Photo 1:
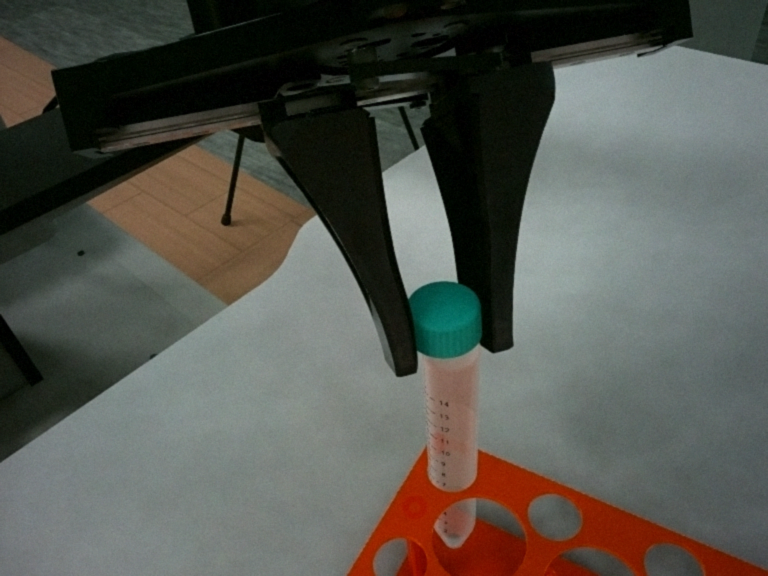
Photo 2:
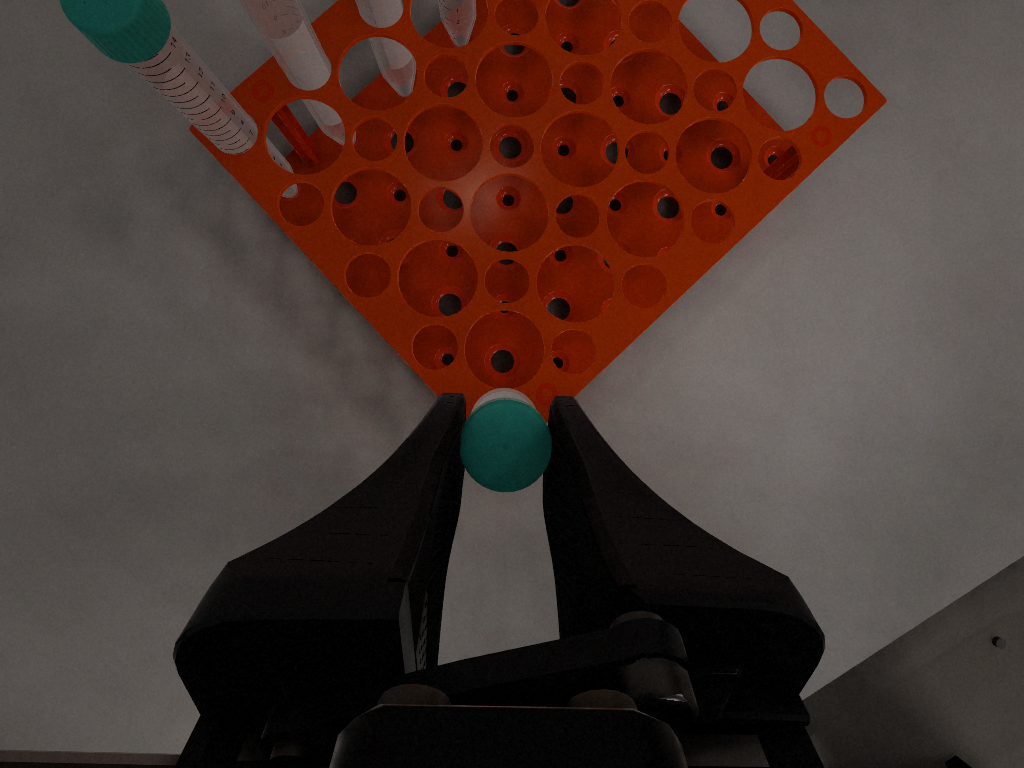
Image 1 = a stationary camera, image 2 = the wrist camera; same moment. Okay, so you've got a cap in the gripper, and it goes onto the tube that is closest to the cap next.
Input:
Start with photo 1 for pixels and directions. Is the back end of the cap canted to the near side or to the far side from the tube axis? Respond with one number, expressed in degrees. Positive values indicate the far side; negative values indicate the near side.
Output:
1
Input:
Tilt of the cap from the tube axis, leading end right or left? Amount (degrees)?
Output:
0 deg
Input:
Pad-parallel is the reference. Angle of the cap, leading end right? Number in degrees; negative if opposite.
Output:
0
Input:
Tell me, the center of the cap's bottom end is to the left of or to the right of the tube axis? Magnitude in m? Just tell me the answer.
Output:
0.0018 m left
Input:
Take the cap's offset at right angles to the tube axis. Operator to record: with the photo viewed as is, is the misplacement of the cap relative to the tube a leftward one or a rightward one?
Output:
Leftward
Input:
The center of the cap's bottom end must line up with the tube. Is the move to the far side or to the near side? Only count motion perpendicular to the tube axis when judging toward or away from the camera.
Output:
Near side
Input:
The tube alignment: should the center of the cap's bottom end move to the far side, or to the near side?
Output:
Near side
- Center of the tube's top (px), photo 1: (450, 349)
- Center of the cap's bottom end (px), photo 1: (444, 331)
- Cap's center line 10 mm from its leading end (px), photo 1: (443, 305)
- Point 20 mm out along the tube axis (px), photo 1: (449, 296)
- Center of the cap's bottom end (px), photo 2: (505, 442)
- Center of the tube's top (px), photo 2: (504, 422)
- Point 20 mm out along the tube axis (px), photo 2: (506, 425)
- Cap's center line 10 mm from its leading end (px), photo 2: (505, 446)
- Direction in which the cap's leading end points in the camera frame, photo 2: [-0.02, 0.03, 1.00]
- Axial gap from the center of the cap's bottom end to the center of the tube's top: 0.0028 m
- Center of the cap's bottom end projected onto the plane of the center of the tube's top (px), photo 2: (505, 441)
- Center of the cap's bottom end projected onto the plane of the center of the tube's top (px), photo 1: (444, 338)
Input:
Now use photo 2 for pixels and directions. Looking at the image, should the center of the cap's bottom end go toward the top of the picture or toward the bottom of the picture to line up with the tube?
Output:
Up
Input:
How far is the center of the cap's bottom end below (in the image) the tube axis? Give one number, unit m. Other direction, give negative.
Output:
0.0046
